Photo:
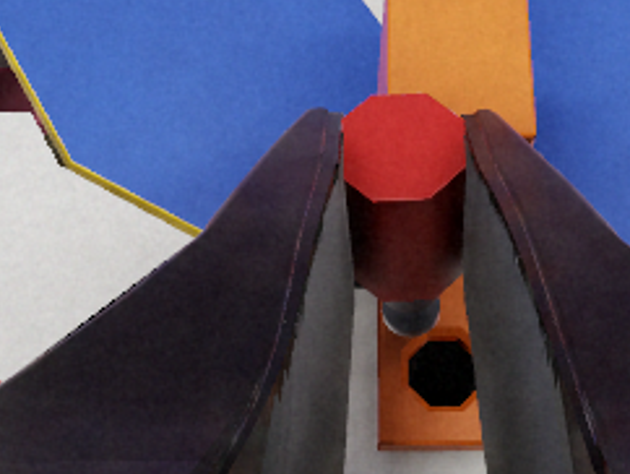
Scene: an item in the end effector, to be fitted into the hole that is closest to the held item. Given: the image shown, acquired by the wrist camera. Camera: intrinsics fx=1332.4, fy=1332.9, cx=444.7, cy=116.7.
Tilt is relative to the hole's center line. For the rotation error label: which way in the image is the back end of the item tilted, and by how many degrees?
Left, 8°
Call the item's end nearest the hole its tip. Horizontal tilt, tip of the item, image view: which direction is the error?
Right
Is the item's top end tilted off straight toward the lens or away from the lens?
Away from the lens, 8 degrees.
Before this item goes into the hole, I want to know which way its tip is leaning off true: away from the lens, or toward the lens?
Toward the lens
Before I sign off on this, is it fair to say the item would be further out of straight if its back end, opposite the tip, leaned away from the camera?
Yes
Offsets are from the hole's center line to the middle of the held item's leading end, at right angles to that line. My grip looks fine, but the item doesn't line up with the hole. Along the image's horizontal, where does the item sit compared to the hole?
To the left of it.
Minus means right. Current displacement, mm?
4.2 mm
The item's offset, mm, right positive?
-4.2 mm
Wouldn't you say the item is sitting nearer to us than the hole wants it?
No
